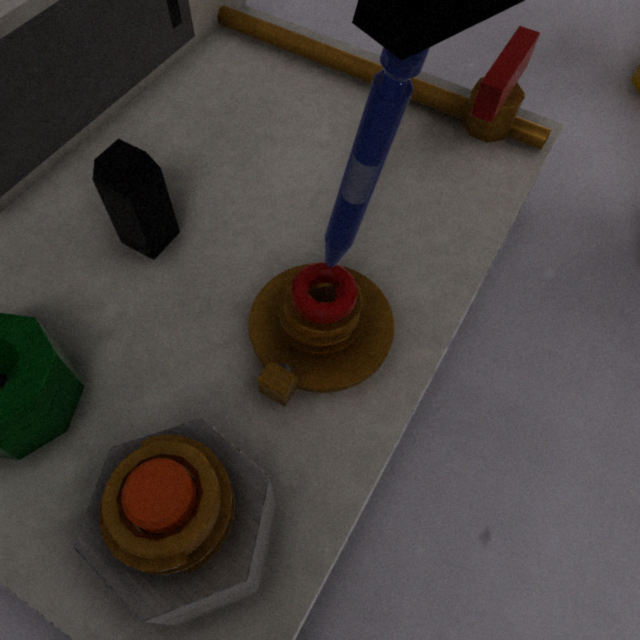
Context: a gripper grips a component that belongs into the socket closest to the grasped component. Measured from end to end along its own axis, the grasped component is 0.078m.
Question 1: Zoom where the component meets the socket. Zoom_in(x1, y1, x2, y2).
zoom_in(240, 180, 380, 320)
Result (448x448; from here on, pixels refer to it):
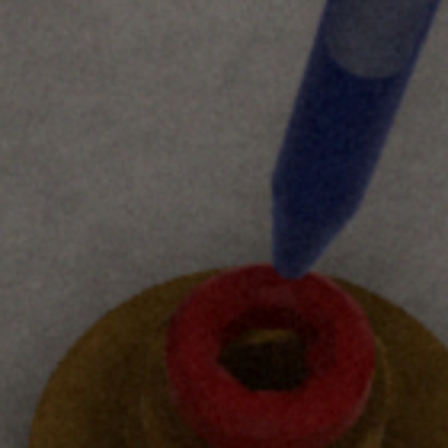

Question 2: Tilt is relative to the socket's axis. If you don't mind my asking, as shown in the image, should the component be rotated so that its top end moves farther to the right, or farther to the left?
Its top end should move 9° farther to the left.

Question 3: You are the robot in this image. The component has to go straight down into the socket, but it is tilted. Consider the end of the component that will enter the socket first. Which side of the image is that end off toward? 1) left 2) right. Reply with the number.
1

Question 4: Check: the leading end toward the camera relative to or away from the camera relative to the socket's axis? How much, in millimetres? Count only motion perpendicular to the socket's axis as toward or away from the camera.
Away, 7 mm

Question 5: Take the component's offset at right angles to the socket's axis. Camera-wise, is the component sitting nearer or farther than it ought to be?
farther
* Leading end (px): (290, 264)
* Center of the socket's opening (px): (270, 339)
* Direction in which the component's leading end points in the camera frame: [-0.18, 0.48, 0.86]
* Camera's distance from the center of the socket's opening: 14.8 cm
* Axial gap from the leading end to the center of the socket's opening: 1 mm
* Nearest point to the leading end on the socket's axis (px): (271, 330)
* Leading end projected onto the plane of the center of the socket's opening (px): (289, 273)
